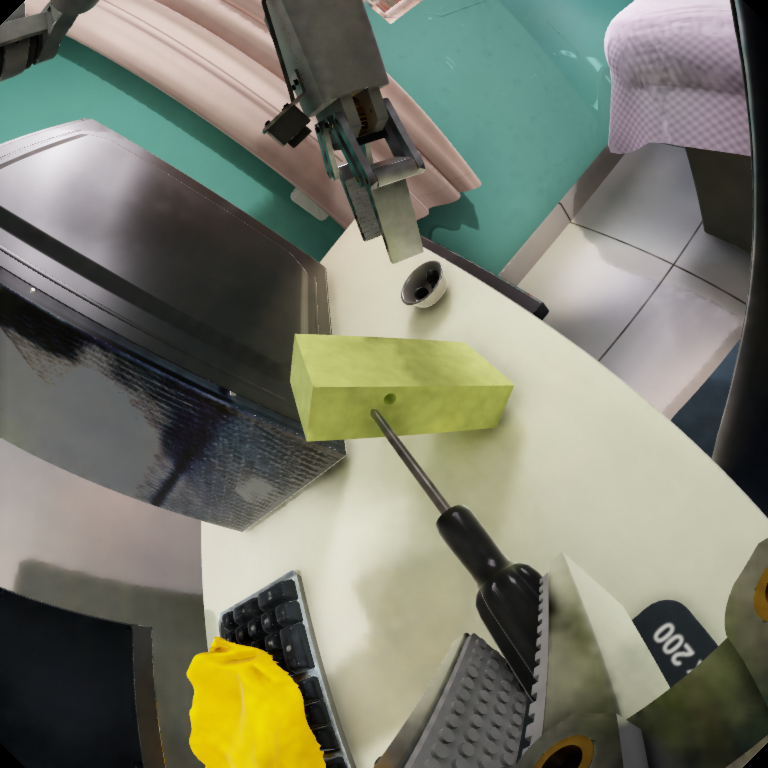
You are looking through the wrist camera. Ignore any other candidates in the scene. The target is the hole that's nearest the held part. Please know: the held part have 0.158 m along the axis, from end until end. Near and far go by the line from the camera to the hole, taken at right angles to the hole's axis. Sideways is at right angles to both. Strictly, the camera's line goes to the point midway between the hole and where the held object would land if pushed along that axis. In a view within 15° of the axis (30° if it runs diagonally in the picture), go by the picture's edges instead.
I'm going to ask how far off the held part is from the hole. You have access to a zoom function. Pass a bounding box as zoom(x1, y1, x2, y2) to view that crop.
zoom(310, 350, 420, 460)
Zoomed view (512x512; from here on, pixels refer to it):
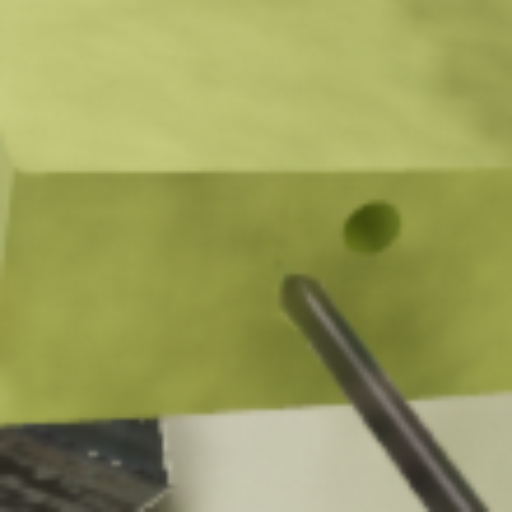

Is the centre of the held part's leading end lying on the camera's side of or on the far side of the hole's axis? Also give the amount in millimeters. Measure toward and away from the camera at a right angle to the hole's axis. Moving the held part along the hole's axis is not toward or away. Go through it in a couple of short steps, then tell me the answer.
Leading end at [274, 259], hole at [372, 228]
Gap along the axis ≈ 1.9 mm
Pushed straight in, it lands at [267, 247]
Its miss has a component of 38.2 px towards the camera
Scale that way ≈ 8.28 px/mm
Offset = 38.2 / 8.28 = 4.6 mm
=> camera's side, 4.6 mm

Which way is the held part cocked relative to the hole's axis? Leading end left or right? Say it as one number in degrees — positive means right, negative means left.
-4
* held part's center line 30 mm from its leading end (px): [420, 460]
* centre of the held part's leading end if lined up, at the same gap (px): [379, 239]
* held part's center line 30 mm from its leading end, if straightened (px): [397, 477]
